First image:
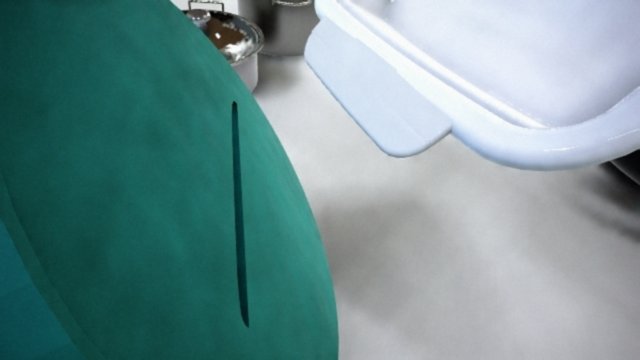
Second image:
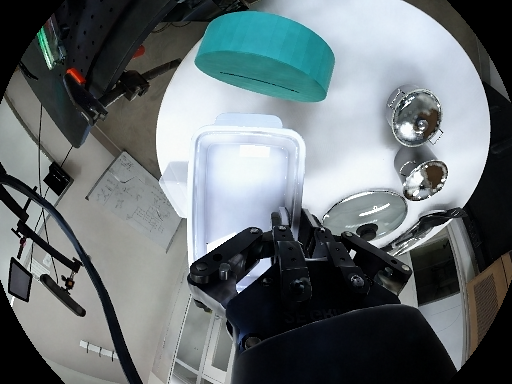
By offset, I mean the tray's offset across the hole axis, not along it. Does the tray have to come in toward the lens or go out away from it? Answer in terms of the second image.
out

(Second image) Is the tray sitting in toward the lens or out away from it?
in

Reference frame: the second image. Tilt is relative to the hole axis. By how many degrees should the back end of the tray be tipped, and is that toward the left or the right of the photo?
11°, toward the left.

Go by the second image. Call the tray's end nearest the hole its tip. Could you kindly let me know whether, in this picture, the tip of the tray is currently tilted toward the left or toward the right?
The tip is tilted toward the left.

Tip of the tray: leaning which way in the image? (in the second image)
Left

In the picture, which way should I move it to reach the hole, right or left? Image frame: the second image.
right

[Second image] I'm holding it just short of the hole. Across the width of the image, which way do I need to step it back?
To the right.

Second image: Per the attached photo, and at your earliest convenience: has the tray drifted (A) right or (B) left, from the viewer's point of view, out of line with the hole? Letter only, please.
B

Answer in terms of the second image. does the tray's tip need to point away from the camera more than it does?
no

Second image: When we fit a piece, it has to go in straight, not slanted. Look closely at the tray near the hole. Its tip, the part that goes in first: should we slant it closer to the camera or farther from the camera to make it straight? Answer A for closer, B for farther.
A

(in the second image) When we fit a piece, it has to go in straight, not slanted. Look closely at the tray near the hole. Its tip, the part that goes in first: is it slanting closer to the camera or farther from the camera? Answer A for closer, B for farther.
B
